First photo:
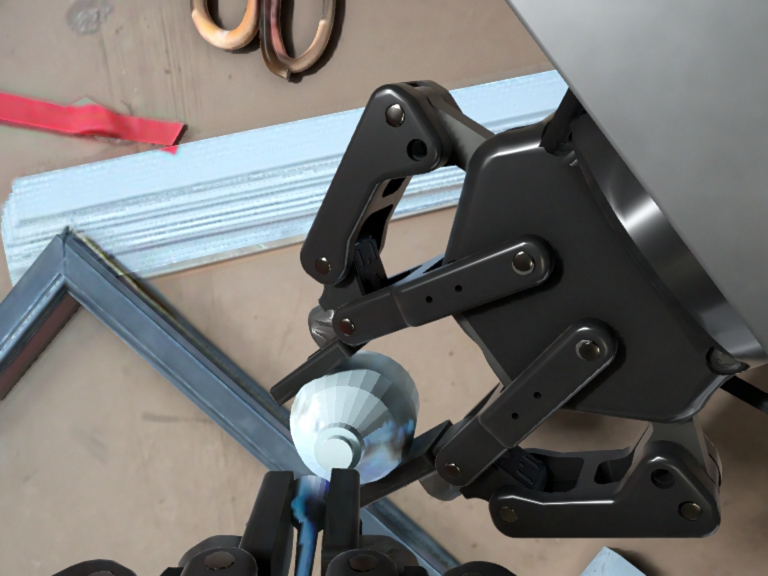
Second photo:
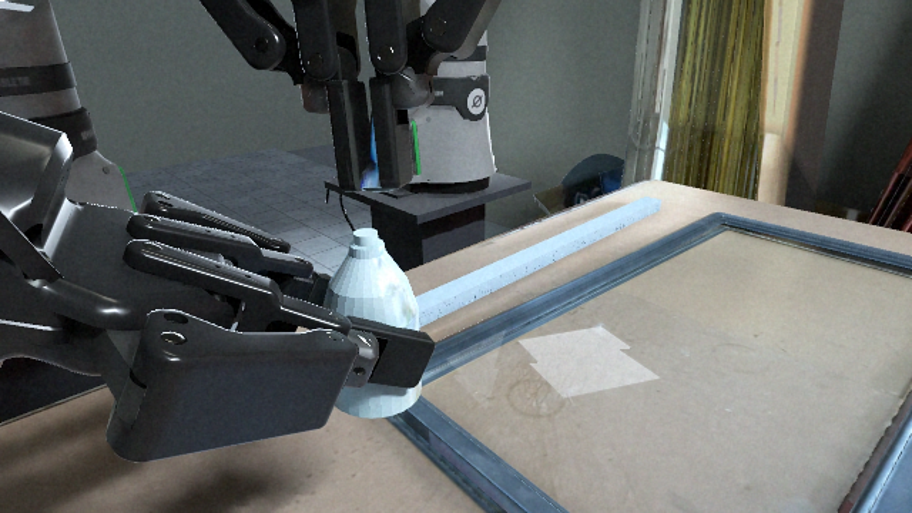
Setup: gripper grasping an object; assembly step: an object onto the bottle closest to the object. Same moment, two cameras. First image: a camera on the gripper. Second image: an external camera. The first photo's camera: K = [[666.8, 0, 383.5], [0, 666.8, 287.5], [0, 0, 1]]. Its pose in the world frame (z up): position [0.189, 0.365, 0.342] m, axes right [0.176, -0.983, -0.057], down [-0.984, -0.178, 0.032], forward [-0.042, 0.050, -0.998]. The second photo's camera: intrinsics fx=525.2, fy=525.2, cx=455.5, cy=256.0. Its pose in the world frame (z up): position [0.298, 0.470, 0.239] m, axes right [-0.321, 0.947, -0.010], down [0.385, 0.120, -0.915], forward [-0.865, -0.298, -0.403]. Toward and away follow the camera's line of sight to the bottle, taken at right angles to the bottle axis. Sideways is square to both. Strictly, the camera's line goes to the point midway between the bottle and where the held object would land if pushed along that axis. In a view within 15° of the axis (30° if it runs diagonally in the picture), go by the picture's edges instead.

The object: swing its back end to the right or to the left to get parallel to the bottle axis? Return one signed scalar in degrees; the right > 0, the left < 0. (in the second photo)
-5
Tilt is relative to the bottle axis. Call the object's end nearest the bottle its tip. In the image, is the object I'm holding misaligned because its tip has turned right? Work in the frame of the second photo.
No
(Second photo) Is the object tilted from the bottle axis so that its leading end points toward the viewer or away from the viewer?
Toward
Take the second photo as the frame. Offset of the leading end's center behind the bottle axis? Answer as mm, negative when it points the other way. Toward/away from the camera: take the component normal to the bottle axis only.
+4.2
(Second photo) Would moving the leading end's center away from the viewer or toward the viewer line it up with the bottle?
Toward
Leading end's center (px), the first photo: (312, 496)
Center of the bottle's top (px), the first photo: (335, 455)
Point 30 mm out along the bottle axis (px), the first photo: (317, 494)
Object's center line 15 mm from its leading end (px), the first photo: (305, 545)
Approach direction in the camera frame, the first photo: [0.06, -0.03, 1.00]
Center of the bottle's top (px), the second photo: (365, 232)
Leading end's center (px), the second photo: (376, 189)
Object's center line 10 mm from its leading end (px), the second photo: (376, 162)
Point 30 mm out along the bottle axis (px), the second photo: (358, 152)
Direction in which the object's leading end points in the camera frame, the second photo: [0.00, 1.00, -0.01]
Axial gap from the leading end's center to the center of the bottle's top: 15.0 mm
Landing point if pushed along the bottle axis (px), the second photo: (379, 227)
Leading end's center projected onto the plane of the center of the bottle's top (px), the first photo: (321, 476)
